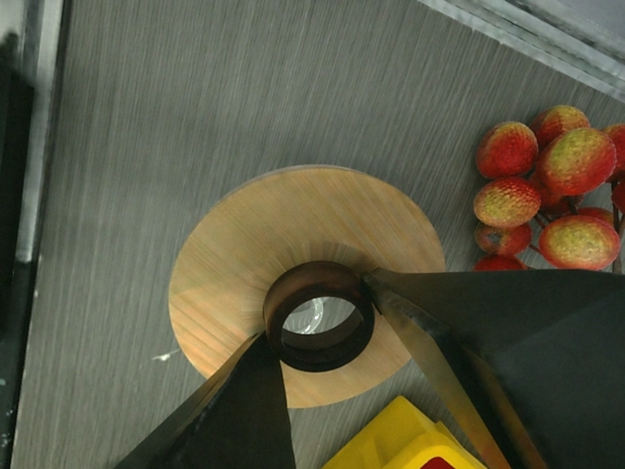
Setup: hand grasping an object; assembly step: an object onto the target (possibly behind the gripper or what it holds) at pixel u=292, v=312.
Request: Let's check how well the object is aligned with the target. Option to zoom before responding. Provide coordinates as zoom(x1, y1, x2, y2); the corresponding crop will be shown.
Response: zoom(160, 120, 500, 460)
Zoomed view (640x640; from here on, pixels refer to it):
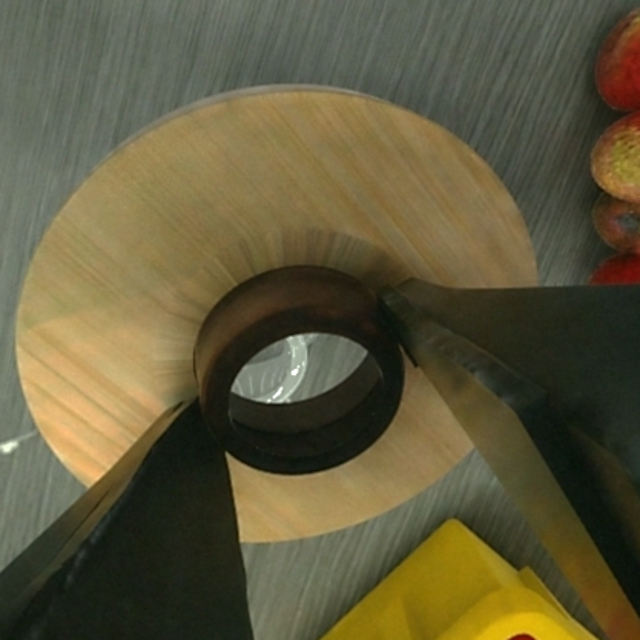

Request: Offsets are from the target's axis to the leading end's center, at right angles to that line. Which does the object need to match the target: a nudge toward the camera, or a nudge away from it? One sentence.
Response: It needs a nudge away from the camera.

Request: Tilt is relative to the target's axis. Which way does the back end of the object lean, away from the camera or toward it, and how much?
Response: Away from the camera, 8 degrees.

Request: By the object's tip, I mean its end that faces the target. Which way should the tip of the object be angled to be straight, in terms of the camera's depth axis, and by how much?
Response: Away from the camera, 8°

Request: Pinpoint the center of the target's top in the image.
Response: (248, 362)

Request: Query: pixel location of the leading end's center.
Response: (288, 327)

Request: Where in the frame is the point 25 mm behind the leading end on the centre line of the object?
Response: (306, 393)

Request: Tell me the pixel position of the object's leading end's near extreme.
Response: (246, 87)

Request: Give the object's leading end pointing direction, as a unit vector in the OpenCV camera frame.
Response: [-0.15, -0.34, 0.93]

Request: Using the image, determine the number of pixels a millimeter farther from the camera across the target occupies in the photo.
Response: 3.2

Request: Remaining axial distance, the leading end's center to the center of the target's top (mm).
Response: 11.1 mm

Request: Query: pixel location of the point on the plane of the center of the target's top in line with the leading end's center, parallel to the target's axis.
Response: (282, 309)

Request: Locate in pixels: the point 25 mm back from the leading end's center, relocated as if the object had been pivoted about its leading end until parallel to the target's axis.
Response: (304, 379)

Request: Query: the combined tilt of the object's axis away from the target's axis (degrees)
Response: 8°
